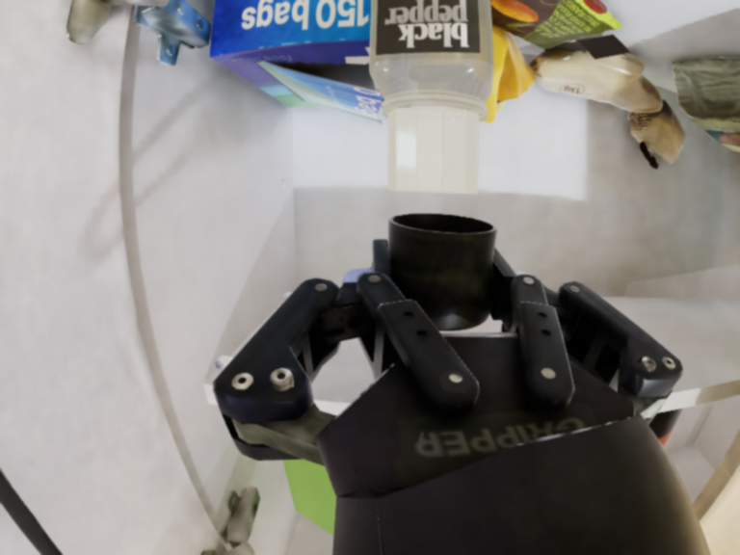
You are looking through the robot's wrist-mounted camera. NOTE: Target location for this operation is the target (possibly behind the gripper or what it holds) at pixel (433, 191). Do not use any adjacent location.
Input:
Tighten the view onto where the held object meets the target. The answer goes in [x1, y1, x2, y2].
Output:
[290, 140, 540, 390]
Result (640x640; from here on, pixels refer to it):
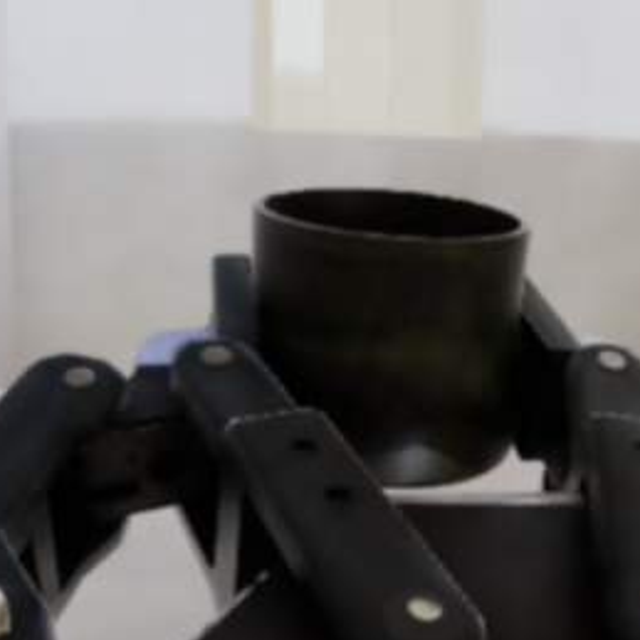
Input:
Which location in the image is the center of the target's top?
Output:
(367, 131)
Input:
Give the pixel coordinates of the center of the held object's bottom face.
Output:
(393, 209)
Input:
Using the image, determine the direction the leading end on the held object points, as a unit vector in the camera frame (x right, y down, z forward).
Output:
[0.01, -0.94, -0.34]
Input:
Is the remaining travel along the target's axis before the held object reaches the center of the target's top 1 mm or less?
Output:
no
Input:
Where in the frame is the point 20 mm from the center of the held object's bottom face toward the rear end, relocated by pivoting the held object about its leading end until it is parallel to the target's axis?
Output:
(387, 325)
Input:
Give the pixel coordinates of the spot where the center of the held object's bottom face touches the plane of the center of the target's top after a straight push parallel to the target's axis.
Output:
(395, 135)
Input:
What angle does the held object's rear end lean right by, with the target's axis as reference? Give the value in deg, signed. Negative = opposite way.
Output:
-1.2
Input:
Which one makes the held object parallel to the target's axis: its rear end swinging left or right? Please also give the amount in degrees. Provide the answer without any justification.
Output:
1.2 deg right
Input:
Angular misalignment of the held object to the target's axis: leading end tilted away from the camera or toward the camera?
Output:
toward
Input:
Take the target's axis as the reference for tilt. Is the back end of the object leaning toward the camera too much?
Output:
No
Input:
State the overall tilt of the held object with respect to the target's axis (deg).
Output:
3.6
